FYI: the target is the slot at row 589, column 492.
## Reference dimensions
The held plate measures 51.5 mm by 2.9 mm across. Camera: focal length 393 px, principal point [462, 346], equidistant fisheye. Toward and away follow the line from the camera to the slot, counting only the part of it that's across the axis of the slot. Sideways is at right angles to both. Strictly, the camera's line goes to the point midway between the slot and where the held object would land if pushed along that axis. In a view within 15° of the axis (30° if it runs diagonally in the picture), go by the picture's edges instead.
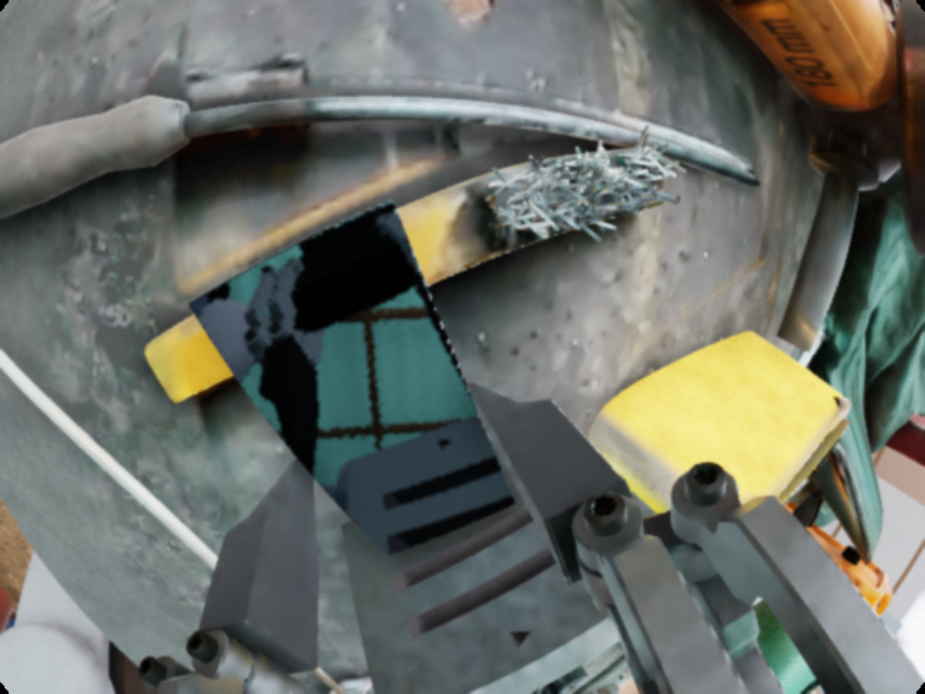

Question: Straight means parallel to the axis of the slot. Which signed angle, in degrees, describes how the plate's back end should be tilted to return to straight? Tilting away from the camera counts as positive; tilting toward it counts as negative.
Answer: +6°

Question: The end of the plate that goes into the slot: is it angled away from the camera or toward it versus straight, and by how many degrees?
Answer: Away from the camera, 6°

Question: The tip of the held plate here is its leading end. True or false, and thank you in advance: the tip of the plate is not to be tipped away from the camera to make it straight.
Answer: True

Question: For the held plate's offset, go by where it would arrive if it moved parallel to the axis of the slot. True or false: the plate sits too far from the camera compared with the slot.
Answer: True

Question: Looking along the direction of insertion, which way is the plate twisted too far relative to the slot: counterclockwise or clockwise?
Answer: clockwise

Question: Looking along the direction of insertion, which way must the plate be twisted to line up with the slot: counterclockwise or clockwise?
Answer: counterclockwise
